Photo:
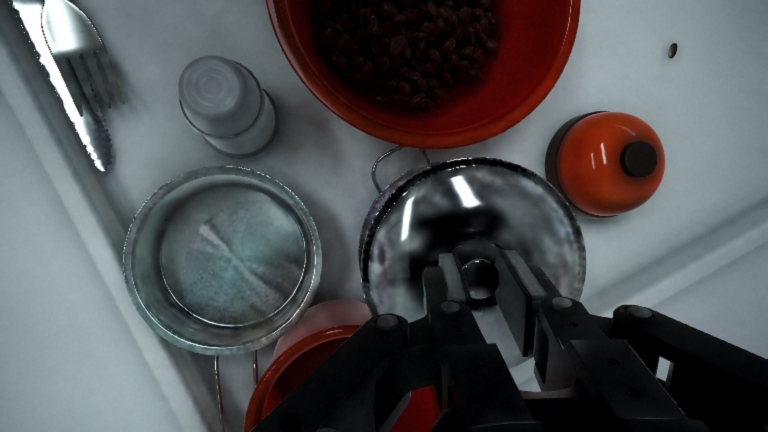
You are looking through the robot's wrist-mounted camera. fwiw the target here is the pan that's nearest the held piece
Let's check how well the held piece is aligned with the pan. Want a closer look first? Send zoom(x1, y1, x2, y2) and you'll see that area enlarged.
zoom(250, 12, 670, 432)
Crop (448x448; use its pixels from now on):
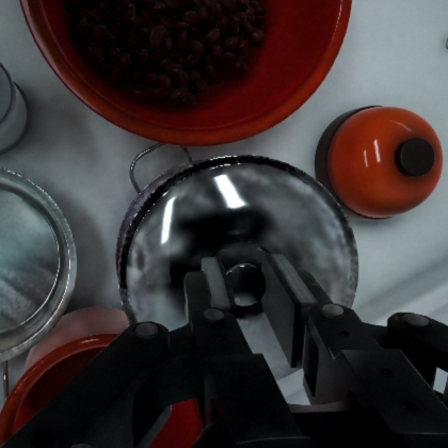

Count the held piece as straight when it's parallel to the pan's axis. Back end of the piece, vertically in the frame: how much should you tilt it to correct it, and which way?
10.2°, up

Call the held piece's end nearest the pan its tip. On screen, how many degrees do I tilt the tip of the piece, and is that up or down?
10.2°, down

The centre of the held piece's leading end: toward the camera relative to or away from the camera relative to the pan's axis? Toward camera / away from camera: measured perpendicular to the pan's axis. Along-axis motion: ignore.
toward

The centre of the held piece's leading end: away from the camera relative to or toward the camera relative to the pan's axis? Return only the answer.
toward

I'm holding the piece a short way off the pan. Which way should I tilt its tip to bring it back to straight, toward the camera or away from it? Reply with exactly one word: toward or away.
toward

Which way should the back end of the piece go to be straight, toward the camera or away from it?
Away from the camera, by 6.3°.

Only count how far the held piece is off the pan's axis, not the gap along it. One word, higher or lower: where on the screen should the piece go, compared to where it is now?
higher
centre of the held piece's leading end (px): x=237, y=275
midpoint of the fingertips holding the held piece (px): x=240, y=282
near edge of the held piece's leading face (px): x=126, y=232
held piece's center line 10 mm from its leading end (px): x=243, y=282
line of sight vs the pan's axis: 18.9°
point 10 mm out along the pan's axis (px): x=217, y=257
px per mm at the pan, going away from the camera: 1.9
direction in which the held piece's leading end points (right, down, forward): [0.00, -0.15, 0.99]
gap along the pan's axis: 61.6 mm
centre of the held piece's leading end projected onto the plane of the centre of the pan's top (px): x=193, y=257
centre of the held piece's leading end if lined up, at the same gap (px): x=261, y=272
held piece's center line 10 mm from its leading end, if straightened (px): x=248, y=279
